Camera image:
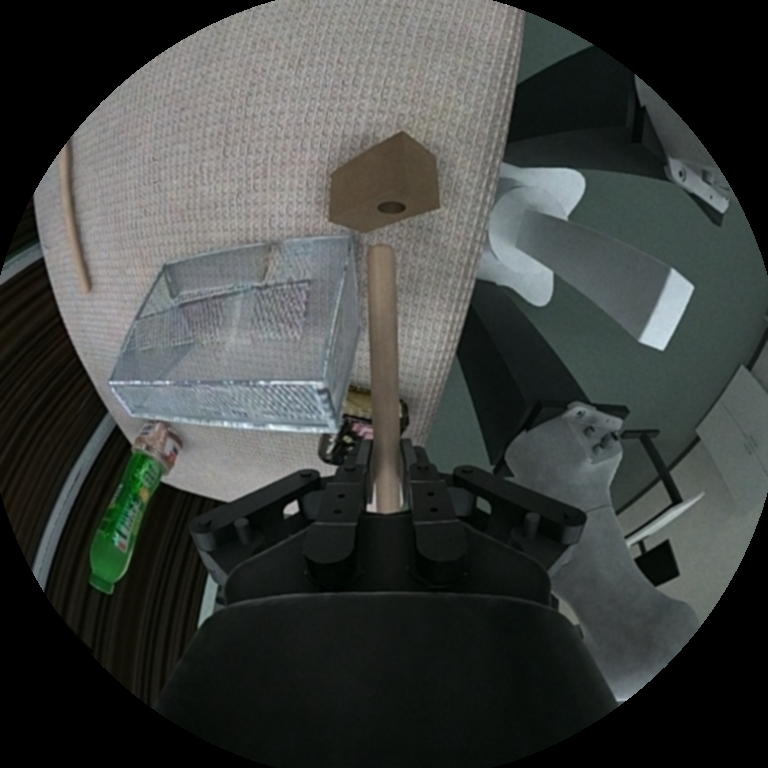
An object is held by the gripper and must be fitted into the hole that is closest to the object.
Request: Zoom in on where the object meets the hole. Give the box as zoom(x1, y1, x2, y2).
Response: zoom(290, 180, 470, 360)
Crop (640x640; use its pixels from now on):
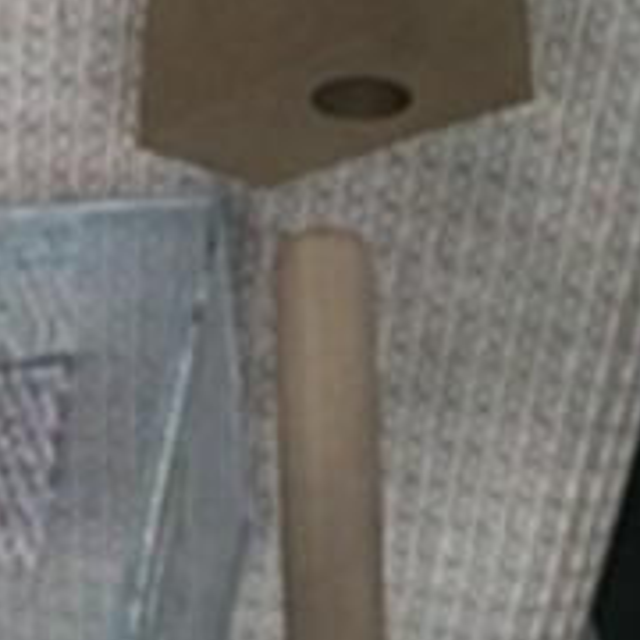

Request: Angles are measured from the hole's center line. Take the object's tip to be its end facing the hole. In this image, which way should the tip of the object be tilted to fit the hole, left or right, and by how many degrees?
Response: Right, 2 degrees

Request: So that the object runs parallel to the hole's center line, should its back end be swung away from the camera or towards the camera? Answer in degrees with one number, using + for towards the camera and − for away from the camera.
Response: 0

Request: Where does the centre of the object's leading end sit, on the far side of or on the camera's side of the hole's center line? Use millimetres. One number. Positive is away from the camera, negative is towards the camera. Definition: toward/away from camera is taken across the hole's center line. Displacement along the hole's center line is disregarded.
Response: -4.6

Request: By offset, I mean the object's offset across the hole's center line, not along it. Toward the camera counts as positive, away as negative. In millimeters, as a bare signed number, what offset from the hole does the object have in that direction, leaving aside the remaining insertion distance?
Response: 4.6

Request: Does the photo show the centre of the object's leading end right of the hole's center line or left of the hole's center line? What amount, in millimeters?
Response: Left, 6.2 mm

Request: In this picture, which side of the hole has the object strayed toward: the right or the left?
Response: It has strayed toward the left.
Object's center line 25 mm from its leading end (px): (327,390)
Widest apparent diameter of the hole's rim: 102 px
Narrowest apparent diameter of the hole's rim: 45 px
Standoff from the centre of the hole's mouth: 26.4 mm
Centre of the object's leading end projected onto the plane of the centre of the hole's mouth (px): (322,86)
